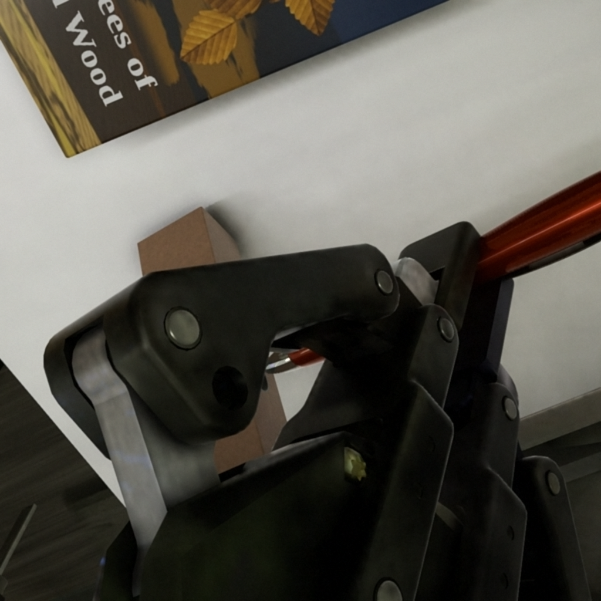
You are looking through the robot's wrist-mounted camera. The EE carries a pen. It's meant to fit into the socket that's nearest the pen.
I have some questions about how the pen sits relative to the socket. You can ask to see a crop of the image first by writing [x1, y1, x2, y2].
[240, 330, 340, 430]
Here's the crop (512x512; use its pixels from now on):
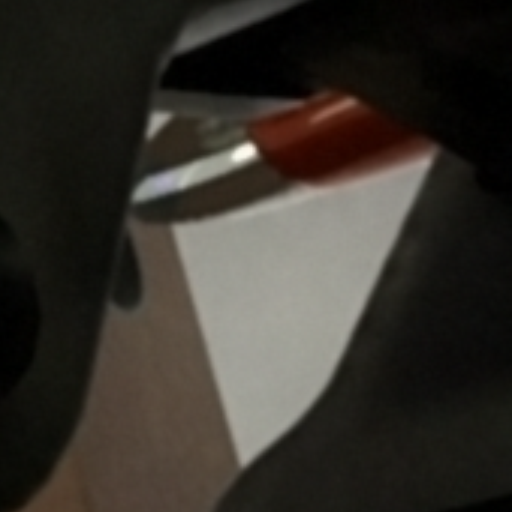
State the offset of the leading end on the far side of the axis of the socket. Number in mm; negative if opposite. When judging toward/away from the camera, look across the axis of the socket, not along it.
-1
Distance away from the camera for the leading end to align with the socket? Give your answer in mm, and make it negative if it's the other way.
1
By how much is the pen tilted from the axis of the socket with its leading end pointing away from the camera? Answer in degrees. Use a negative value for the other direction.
26
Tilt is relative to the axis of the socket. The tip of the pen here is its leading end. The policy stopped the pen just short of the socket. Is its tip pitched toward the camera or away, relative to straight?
Its tip is pitched away from the camera.
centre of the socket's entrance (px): [92, 221]
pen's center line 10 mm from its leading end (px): [241, 144]
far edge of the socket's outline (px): [119, 207]
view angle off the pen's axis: 47 degrees
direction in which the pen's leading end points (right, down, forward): [-0.68, 0.40, 0.61]
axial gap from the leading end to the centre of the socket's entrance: 4 mm
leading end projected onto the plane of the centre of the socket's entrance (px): [88, 221]
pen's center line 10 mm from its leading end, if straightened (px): [271, 130]
